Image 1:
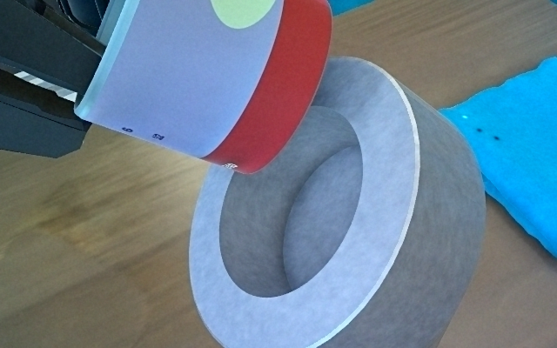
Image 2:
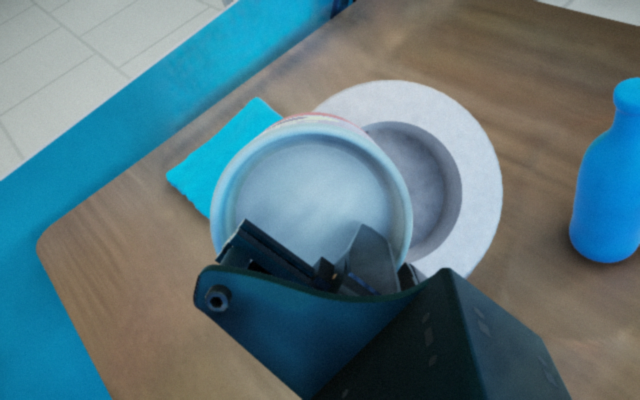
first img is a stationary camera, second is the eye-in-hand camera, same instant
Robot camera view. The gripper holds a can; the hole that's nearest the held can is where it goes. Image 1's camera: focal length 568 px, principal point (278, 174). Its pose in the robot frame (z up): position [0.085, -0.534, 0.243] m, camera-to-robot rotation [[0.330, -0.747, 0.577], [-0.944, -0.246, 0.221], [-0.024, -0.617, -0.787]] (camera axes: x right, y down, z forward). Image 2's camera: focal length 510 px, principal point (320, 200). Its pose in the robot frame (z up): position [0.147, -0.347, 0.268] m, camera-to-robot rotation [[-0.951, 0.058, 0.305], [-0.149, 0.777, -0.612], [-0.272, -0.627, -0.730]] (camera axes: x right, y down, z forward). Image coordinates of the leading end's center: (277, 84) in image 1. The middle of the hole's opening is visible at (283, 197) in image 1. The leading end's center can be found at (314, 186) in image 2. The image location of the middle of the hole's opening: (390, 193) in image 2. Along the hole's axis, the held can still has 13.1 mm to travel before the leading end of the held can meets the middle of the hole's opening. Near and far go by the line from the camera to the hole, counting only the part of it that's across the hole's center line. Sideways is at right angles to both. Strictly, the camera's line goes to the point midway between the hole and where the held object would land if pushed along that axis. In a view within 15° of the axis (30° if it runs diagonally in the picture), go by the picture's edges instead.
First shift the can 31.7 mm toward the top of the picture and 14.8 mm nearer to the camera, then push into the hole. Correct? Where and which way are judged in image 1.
Not yet. That move goes the wrong way. Tilt the can's back end 6° toward the top of the picture and 13° nearer to the camera, pivoting on its leading end. Move the can 31.7 mm toward the bottom of the picture and 14.8 mm nearer to the camera. Then guide it straight in.
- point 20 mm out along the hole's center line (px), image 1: (236, 176)
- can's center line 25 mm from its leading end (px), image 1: (209, 53)
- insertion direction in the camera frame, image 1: [0.71, 0.35, 0.61]
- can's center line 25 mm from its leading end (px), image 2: (312, 201)
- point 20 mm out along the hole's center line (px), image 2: (398, 194)
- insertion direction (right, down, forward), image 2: [-0.02, -0.02, 1.00]
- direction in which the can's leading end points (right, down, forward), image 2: [0.01, -0.26, 0.97]
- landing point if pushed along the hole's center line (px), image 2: (313, 186)
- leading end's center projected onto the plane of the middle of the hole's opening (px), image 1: (304, 101)
